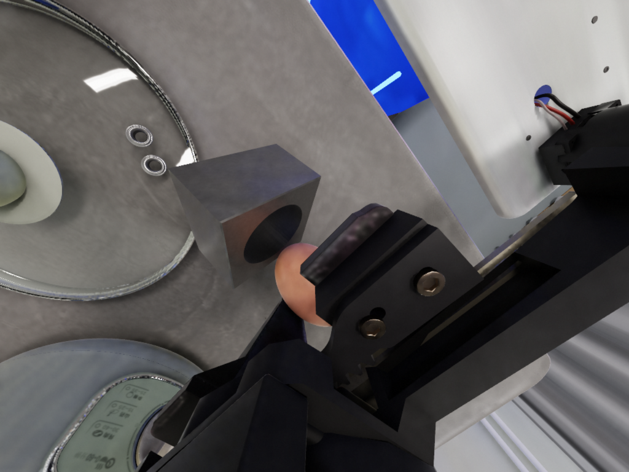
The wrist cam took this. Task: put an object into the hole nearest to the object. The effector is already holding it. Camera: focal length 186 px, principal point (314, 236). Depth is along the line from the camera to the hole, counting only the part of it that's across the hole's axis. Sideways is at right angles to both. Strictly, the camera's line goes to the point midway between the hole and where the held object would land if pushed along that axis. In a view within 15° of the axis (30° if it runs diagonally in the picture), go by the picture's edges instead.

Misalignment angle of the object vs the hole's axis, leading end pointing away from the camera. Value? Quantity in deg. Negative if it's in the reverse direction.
4
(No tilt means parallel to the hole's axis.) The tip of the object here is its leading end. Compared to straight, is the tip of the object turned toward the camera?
No
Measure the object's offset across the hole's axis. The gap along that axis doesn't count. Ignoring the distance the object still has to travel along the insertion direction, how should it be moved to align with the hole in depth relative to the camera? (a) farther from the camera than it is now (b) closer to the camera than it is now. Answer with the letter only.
b
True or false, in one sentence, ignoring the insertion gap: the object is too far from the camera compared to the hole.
True, it is too far from the camera.
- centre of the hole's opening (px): (275, 235)
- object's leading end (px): (286, 249)
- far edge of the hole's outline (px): (285, 244)
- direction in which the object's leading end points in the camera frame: [-0.62, -0.69, 0.37]
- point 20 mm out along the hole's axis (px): (299, 257)
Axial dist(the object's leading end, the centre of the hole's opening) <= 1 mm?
yes
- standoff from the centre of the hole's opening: 1.0 mm
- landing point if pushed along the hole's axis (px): (285, 249)
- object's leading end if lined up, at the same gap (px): (276, 236)
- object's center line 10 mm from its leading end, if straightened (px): (295, 258)
